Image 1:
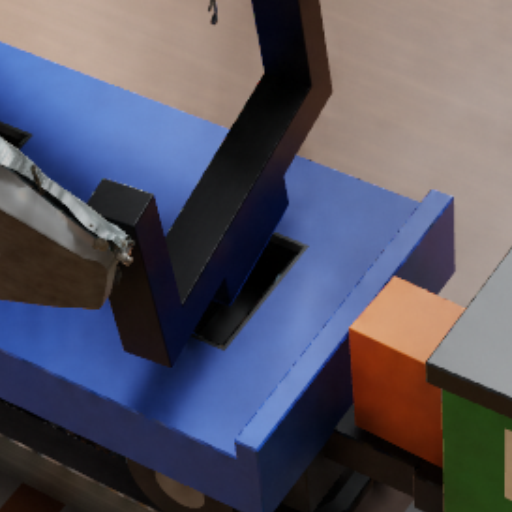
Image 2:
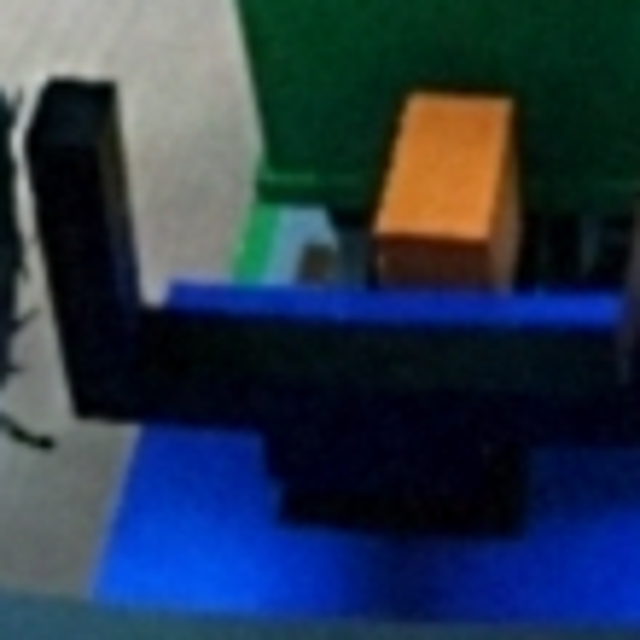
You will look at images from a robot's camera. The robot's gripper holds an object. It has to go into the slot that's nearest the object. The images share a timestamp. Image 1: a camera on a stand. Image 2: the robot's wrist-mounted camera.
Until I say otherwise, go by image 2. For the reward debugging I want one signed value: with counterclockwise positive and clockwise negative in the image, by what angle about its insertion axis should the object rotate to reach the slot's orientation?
-5°
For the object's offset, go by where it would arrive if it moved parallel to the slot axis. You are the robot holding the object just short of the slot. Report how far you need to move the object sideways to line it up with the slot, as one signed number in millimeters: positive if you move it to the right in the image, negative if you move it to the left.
+2.6 mm
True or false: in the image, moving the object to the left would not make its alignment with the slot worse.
False
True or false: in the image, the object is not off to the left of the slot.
False
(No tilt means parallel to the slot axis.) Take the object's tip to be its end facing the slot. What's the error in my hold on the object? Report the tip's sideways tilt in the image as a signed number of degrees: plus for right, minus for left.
-7°
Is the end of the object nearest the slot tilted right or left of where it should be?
left
